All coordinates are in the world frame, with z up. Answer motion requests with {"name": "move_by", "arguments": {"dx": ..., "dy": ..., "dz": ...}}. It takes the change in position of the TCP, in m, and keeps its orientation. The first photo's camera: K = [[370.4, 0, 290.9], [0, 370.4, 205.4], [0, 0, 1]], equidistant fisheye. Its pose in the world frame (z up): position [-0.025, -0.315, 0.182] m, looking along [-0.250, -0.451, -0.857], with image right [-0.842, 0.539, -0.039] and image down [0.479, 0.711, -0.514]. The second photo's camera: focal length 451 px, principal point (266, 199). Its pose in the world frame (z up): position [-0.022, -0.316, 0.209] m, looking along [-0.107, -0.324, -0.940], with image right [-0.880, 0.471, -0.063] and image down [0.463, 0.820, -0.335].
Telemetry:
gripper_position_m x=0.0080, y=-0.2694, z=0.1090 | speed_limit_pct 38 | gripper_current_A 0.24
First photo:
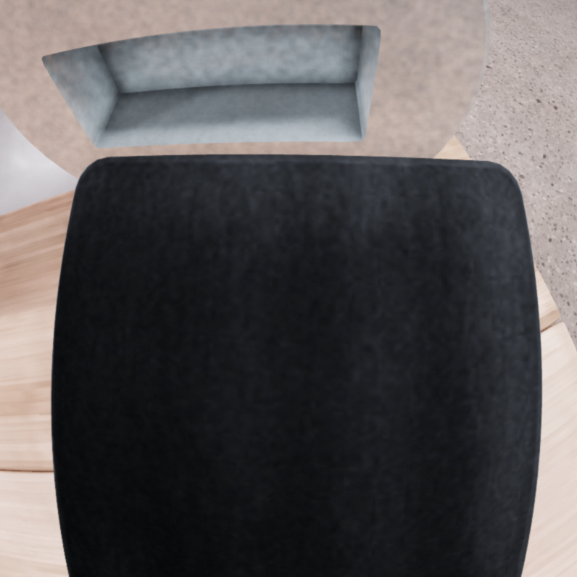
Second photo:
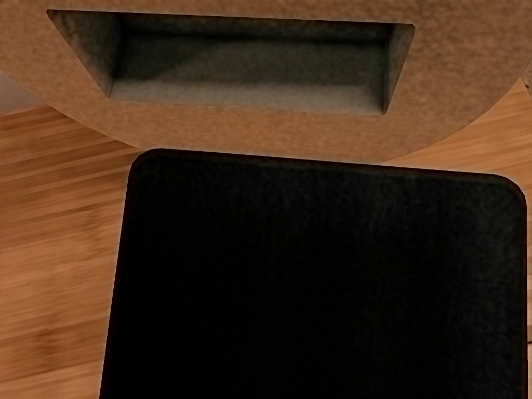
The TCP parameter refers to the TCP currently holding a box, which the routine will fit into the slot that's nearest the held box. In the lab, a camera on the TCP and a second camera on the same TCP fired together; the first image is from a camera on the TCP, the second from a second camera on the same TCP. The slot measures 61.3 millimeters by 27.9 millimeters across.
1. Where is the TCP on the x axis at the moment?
0.0080 m
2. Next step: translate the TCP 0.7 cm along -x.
{"name": "move_by", "arguments": {"dx": -0.0070, "dy": 0.0000, "dz": 0.0000}}
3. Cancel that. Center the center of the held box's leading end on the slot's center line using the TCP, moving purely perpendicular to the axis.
{"name": "move_by", "arguments": {"dx": 0.0141, "dy": -0.0096, "dz": 0.0029}}
